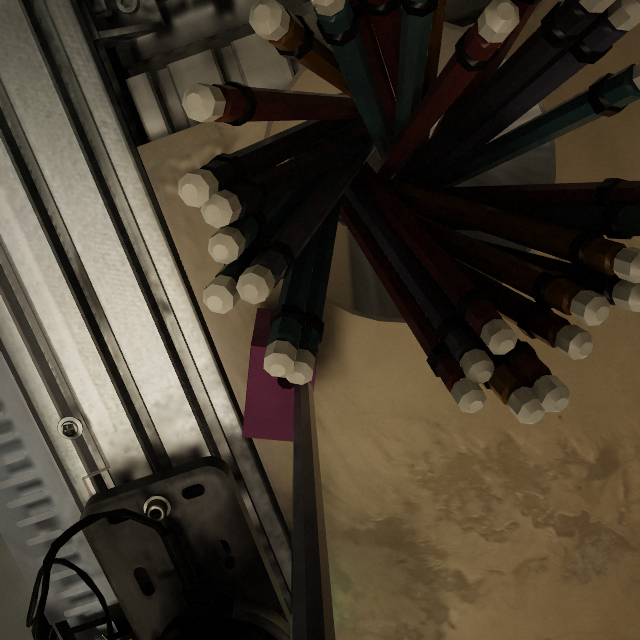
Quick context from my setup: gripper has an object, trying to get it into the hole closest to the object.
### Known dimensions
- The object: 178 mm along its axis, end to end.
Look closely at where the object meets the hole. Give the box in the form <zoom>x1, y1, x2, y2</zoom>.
<zoom>250, 340, 350, 440</zoom>
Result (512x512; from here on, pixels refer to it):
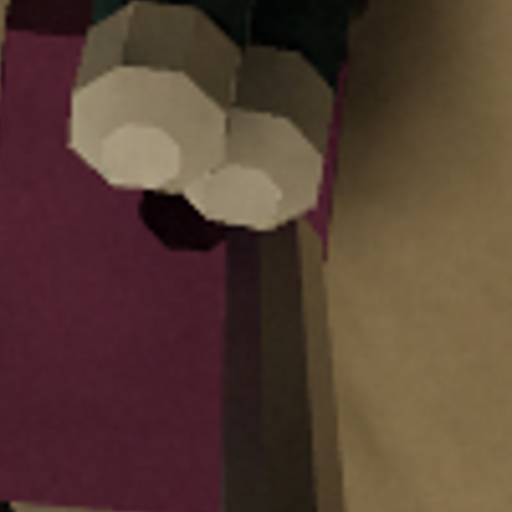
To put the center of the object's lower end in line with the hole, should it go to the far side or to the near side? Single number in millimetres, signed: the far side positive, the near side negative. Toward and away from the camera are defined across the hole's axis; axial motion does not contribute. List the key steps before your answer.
Leading end at [272, 249], hole at [192, 202]
Gap along the axis ≈ 17.0 mm
Pushed straight in, it lands at [268, 168]
Its miss has a component of 32.0 px to the near side
Scale that way ≈ 12.5 px/mm
Offset = 32.0 / 12.5 = 2.6 mm
Final answer: 2.6
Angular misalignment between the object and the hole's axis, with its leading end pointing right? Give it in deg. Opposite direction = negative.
0
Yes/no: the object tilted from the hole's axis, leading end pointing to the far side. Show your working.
If it were straight, the object would be seen about 21° from end-on
It's seen about 15° from end-on
Its tail end leans 21 - 15 = 6° to the near side, so its leading end points to the far side
Final answer: Yes
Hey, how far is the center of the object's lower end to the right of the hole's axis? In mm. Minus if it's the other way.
5.8
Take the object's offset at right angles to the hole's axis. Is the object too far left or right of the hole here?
right
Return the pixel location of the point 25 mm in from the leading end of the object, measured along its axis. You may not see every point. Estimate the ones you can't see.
[276, 354]
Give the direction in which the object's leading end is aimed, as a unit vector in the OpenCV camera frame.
[-0.03, -0.17, 0.98]
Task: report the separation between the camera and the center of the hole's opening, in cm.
26.9 cm
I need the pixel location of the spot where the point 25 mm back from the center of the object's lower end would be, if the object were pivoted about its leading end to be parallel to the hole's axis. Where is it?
[279, 390]
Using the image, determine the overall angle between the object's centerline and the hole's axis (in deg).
6
